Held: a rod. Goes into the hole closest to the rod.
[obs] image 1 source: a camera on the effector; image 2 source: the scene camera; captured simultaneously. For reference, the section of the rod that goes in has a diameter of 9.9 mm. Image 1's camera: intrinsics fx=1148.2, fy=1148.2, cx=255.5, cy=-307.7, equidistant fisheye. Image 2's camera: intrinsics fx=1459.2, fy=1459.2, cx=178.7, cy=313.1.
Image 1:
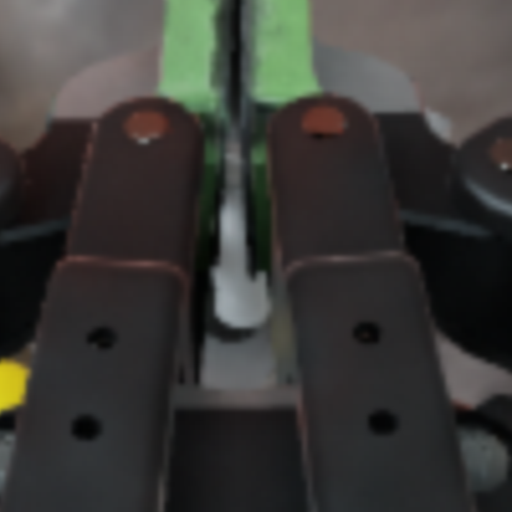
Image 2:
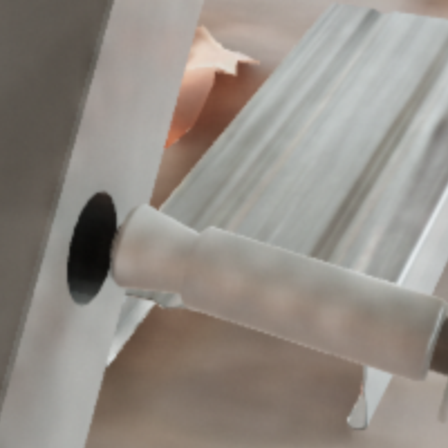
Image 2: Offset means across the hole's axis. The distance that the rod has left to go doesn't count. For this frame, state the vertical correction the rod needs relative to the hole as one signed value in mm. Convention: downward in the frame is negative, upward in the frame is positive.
-1.5 mm
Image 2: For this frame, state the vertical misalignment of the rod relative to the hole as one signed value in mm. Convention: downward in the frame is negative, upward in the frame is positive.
+1.5 mm
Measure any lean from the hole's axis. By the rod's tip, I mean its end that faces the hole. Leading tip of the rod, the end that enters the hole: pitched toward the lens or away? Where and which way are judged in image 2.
Toward the lens
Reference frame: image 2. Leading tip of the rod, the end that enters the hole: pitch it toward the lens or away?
Away
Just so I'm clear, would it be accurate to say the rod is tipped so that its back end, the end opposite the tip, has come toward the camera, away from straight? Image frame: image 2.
No
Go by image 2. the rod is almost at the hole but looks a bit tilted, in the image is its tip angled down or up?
its tip is angled up.
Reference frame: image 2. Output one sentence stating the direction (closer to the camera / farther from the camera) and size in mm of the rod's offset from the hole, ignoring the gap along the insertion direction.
The rod is 2.7 mm closer to the camera.
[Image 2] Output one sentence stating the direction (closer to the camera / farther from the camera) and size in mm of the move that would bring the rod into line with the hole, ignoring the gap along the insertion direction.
Move it 2.7 mm farther from the camera.
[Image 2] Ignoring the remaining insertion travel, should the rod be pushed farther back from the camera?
Yes.
